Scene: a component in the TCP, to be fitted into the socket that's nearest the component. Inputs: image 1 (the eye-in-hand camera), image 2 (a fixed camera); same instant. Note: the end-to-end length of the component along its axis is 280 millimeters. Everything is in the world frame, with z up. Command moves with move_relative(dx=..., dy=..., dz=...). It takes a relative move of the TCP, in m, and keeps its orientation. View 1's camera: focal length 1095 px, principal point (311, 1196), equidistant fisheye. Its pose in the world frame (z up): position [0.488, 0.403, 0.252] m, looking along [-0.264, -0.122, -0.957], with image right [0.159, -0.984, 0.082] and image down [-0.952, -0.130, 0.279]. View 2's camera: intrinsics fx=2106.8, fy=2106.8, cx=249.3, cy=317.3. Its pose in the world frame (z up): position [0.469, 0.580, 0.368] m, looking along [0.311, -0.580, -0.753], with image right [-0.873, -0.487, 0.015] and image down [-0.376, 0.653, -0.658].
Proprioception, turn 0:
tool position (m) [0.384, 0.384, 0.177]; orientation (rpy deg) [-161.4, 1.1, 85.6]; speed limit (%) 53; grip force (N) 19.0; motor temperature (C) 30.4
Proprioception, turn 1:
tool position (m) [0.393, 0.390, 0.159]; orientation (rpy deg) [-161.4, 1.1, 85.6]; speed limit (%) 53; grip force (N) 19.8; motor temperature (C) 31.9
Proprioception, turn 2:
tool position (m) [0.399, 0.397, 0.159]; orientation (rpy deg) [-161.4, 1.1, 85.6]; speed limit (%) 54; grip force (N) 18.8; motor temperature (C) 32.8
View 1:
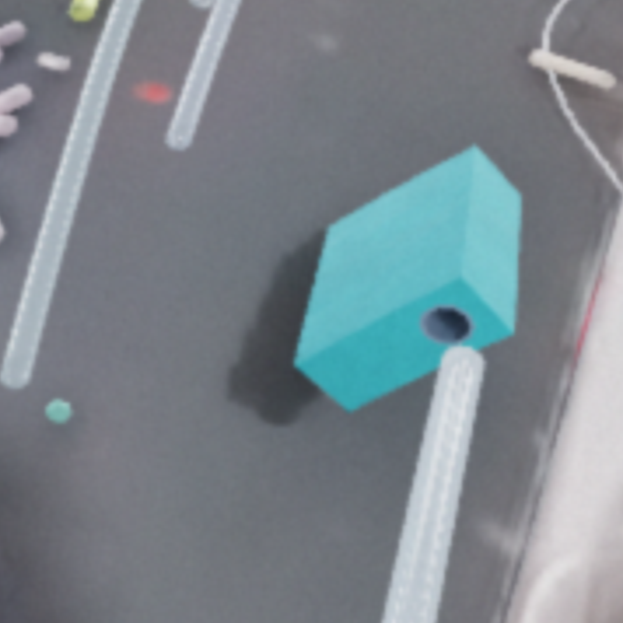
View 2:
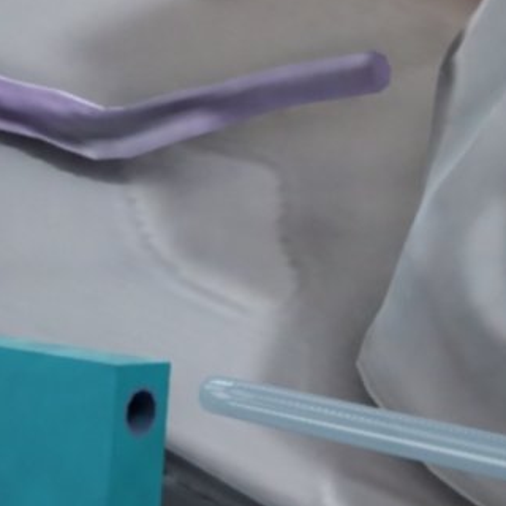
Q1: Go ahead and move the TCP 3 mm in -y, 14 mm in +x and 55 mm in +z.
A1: move_relative(dx=0.014, dy=-0.003, dz=0.055)
